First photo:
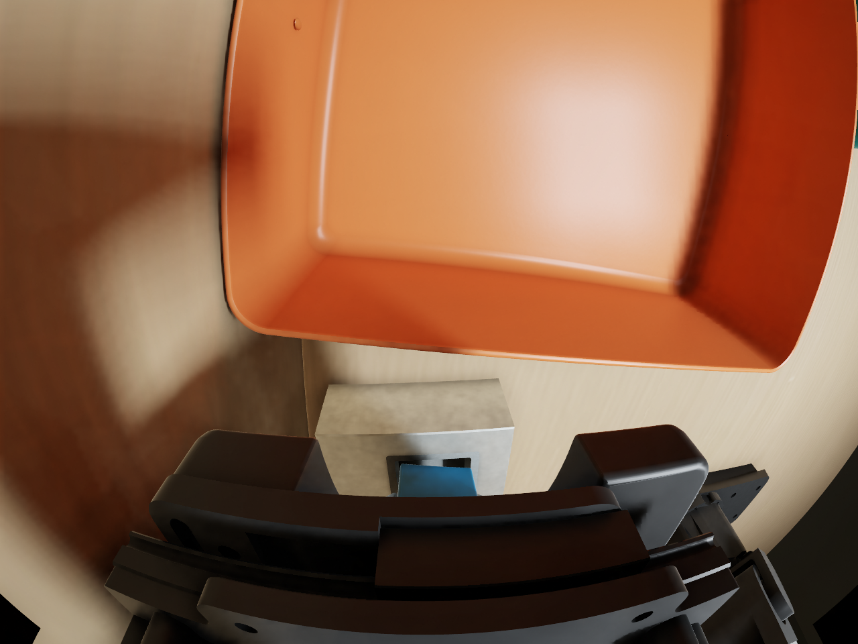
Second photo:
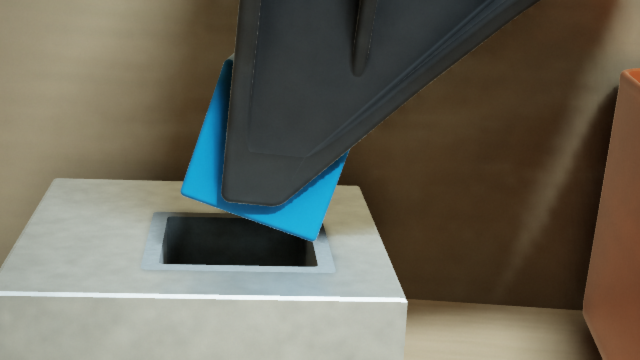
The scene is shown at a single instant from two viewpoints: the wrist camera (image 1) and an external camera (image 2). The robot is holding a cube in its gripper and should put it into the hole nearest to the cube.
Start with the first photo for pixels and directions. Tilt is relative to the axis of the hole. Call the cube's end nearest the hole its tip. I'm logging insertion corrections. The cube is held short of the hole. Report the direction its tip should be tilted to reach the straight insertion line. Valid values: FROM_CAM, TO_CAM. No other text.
TO_CAM
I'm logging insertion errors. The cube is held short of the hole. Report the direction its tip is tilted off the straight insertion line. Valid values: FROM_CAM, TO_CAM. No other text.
FROM_CAM
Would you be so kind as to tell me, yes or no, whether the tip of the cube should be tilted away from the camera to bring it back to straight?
No
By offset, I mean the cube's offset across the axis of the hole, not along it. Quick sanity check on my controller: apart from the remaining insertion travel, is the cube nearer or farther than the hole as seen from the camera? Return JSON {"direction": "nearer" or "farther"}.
{"direction": "nearer"}
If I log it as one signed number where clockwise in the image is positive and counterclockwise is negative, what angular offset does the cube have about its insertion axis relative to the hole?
7°
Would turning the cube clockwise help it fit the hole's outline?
No.
